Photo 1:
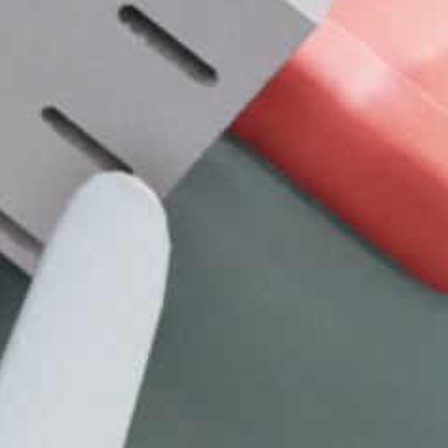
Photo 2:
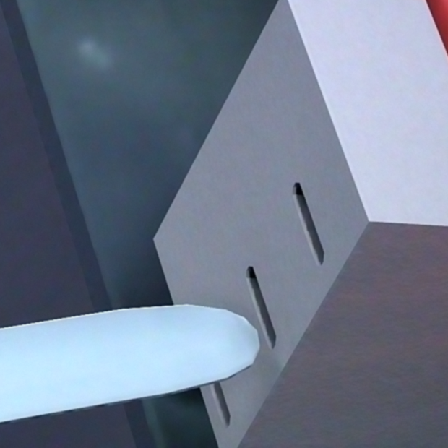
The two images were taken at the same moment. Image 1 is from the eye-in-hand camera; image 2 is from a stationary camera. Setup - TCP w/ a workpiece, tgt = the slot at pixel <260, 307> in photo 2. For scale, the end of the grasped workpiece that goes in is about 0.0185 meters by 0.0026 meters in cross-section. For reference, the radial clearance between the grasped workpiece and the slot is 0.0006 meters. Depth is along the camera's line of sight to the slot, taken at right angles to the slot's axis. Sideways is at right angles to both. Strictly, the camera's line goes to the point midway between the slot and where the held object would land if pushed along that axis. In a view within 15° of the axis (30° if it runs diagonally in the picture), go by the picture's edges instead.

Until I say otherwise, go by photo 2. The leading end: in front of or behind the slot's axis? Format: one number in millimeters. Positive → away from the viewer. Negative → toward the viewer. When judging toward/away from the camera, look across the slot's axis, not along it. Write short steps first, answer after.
Photo 2: leading end at (254, 334), slot at (260, 307)
Photo 1: leading end at (134, 182), slot at (87, 145)
Let g be the gap along the axis, d the offset away from photo 2's camera, and s the offset downward in photo 2
s ≈ 5.2 mm
In photo 2 it looks 0.8 mm out along the axis: 0.9 g + 0.44 d = 0.8
In photo 1 it looks 10.0 mm across the axis (right is positive): -0.67 d + 0.74 s = 10.0
Solving: g = 5.4 mm, d = -9.2 mm
Answer: -9.2

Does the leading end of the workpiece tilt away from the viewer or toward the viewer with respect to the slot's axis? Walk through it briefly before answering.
If it were straight, the workpiece would be seen about 64° from end-on
It's seen about 60° from end-on
Its back end leans 64 - 60 = 4° toward the viewer, so its leading end points away from the viewer
Answer: Away

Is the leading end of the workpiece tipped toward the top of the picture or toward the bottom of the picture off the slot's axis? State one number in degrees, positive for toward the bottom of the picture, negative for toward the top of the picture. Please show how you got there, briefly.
Leading end at (254, 334)
30 mm back along its center line: (115, 358)
If it were straight, that would be at (109, 327)
The difference has a component of 29.8 px toward the bottom of the picture
At about 5.41 px/mm, that's 29.8 / 5.41 = 5.5 mm
Its back end leans asin(5.5 / 30) = 11° that way, so its leading end points toward the top of the picture
Answer: -11

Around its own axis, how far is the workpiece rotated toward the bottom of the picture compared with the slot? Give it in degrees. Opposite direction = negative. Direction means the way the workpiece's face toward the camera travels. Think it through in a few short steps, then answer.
Across its leading end, its midline runs from (245, 317) to (264, 351)
Matched to the slot, that would run from (245, 317) to (264, 352)
So it's rolled about 1° toward the top of the picture
Answer: -1
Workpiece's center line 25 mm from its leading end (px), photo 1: (103, 278)
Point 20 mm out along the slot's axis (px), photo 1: (46, 198)
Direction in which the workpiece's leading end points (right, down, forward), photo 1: [0.28, -0.62, 0.73]
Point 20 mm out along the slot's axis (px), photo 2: (165, 302)
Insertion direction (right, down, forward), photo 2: [0.92, 0.06, 0.38]
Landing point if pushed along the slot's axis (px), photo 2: (280, 335)
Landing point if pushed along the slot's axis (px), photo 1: (144, 168)

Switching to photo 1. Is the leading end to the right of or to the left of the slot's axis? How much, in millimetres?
10.2 mm right

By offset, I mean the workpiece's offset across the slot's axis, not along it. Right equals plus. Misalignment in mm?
10.2 mm
